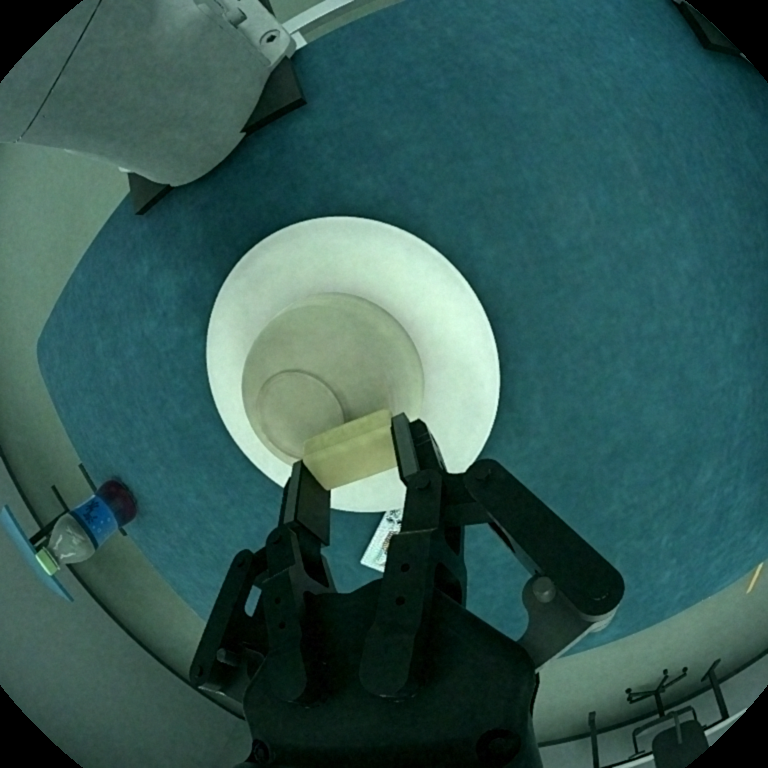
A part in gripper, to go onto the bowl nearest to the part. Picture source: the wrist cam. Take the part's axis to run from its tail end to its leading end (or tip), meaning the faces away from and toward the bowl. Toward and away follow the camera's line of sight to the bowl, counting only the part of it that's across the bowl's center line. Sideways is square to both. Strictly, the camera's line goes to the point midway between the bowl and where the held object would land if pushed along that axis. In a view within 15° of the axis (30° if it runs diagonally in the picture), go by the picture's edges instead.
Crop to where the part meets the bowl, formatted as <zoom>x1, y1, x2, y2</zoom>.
<zoom>230, 250, 550, 570</zoom>
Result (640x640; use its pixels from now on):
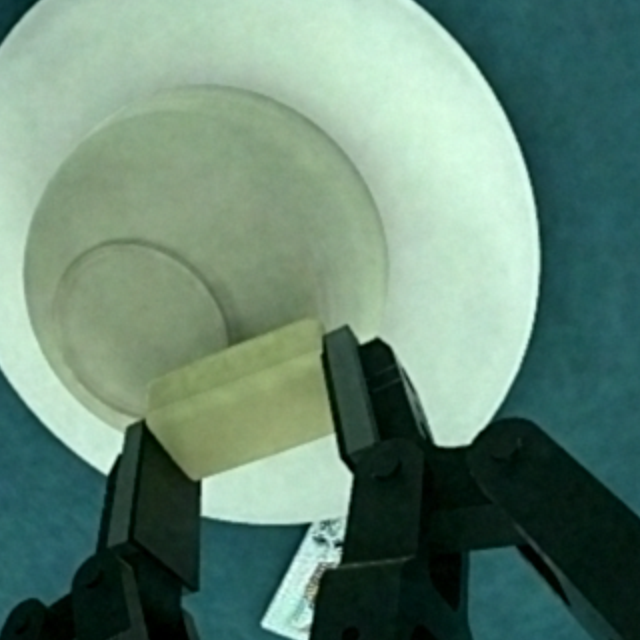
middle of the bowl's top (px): [137, 336]
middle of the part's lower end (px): [249, 379]
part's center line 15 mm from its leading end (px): [253, 426]
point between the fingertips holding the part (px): [255, 418]
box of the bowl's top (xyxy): [53, 241, 230, 421]
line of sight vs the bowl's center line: 36 degrees
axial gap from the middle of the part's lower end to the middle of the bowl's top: 7.4 mm
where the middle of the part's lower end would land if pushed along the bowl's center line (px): [257, 364]

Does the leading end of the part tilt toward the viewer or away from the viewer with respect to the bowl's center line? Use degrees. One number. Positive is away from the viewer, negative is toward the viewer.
-1

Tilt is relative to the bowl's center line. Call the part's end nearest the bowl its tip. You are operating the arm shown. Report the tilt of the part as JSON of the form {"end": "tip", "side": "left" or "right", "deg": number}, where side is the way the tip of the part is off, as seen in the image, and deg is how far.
{"end": "tip", "side": "left", "deg": 24}

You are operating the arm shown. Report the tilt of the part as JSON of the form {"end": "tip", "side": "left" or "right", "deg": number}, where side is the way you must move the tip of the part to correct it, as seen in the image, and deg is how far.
{"end": "tip", "side": "right", "deg": 24}

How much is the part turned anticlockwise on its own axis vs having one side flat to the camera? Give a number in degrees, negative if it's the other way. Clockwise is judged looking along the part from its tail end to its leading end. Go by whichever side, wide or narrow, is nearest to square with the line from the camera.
21

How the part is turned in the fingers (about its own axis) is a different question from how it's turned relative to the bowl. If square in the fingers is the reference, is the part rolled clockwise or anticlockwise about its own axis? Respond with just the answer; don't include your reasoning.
clockwise
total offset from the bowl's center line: 31.6 mm
